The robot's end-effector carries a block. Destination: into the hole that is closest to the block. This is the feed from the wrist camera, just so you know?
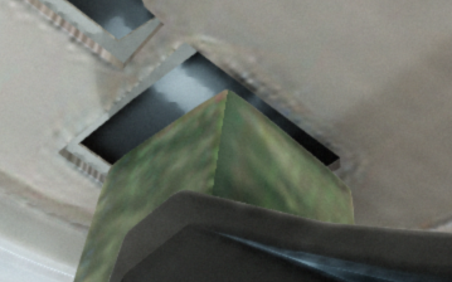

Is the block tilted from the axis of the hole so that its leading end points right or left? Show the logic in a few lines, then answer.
Leading end at (228, 175)
10 mm back along its center line: (222, 224)
If it were straight, that would be at (227, 223)
The difference has a component of 4.7 px left
At about 6.43 px/mm, that's 4.7 / 6.43 = 0.7 mm
Its tail end leans asin(0.7 / 10) = 4° that way, so its leading end points right
Final answer: Right
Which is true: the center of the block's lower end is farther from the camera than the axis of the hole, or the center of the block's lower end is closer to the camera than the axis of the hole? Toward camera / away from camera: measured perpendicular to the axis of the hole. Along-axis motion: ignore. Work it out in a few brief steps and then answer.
Leading end at (228, 175), hole at (200, 159)
Gap along the axis ≈ 4.1 mm
Pushed straight in, it lands at (229, 157)
Its miss has a component of 3.7 px closer to the camera
Scale that way ≈ 4.14 px/mm
Offset = 3.7 / 4.14 = 0.9 mm
Final answer: Closer
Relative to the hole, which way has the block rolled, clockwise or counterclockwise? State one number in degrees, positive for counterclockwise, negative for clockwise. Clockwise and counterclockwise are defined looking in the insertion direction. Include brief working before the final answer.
Across its leading end, its midline runs from (163, 125) to (289, 221)
Matched to the hole, that would run from (161, 126) to (291, 220)
So it's rolled about 2° clockwise
Final answer: -2
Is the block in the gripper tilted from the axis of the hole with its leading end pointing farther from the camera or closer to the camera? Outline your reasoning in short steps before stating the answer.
If it were straight, the block would be seen about 47° from end-on
It's seen about 49° from end-on
Its tail end leans 49 - 47 = 2° farther from the camera, so its leading end points closer to the camera
Final answer: Closer
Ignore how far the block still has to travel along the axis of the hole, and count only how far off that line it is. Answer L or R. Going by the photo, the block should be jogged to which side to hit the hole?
L
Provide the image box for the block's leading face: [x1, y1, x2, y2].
[105, 80, 356, 252]
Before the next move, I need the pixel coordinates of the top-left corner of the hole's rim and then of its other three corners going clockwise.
(55, 155), (186, 41), (348, 162), (210, 252)
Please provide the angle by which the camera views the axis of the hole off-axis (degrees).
46 degrees
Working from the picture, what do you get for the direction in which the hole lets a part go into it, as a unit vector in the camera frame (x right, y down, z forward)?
[0.05, -0.57, 0.82]
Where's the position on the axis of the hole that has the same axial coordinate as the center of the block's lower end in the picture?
(198, 177)
